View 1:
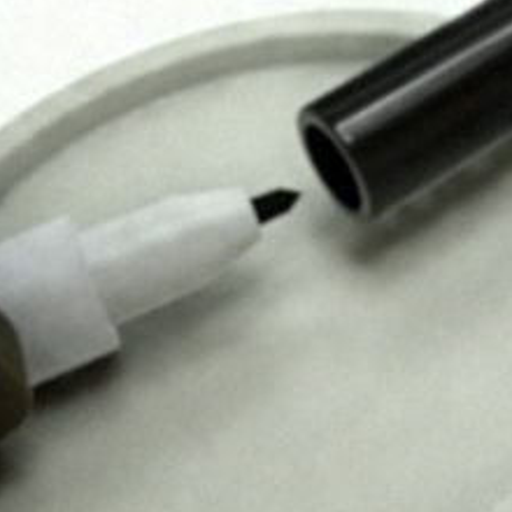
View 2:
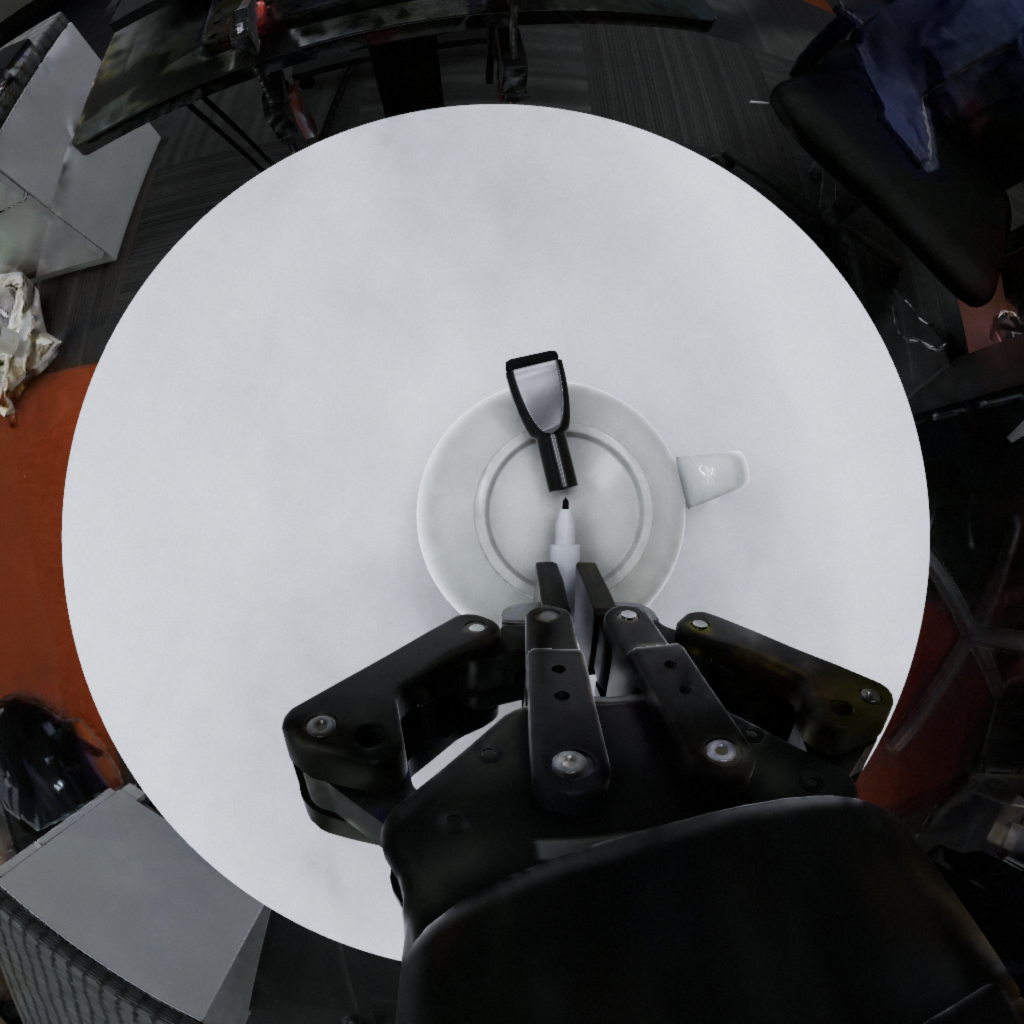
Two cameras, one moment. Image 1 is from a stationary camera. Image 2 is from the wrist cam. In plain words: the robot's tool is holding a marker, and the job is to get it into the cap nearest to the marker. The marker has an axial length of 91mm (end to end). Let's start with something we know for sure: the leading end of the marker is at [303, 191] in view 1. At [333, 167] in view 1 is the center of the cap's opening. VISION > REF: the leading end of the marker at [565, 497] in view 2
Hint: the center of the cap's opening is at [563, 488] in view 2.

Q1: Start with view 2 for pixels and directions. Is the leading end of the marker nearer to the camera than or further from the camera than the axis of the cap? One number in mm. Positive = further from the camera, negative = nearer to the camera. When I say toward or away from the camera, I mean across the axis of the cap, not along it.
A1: +0.4
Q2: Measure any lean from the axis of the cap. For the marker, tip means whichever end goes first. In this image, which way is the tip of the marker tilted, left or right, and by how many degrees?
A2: Right, 14 degrees
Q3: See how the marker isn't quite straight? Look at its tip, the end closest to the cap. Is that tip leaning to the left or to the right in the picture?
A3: Right
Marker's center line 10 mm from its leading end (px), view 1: [174, 246]
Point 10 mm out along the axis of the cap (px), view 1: [217, 238]
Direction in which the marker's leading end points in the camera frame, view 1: [0.90, -0.35, 0.25]
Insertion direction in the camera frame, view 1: [0.78, -0.43, 0.45]
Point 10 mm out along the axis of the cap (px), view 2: [570, 517]
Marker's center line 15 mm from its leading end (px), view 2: [564, 541]
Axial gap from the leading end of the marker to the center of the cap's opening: 2.8 mm
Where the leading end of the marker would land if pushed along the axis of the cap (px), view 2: [563, 488]
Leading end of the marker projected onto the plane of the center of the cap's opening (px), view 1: [335, 172]
